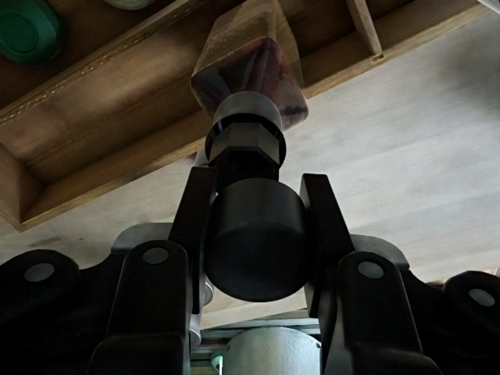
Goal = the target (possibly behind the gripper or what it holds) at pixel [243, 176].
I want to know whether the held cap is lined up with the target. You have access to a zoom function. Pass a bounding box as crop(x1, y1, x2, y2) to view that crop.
crop(150, 100, 370, 320)
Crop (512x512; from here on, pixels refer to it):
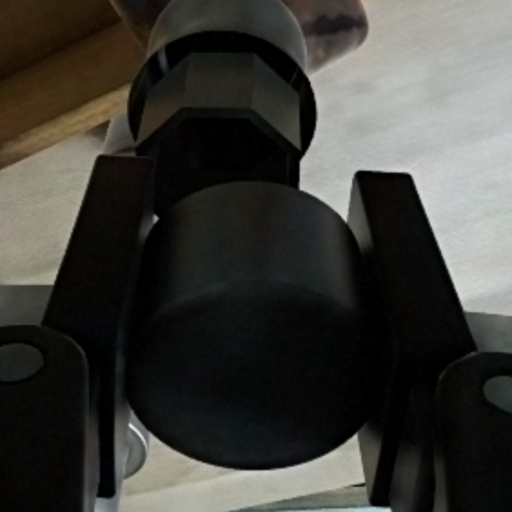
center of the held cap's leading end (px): (251, 274)
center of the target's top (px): (218, 177)
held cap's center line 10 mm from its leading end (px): (251, 332)
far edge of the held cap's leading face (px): (245, 356)
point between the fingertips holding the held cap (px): (251, 232)
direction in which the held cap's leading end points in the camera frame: [0.02, -0.57, 0.82]
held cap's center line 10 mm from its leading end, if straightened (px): (249, 335)
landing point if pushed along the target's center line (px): (253, 209)
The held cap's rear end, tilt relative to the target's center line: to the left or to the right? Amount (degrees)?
right, 1 degree
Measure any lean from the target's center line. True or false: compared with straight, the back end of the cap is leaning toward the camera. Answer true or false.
true
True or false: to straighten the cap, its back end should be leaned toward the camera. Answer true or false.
false
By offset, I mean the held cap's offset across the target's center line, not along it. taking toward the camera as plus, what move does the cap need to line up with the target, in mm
+5 mm
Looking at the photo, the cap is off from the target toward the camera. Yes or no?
No
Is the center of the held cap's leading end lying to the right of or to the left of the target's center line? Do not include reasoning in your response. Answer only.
right
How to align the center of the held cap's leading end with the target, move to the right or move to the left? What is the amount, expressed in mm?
left, 5 mm
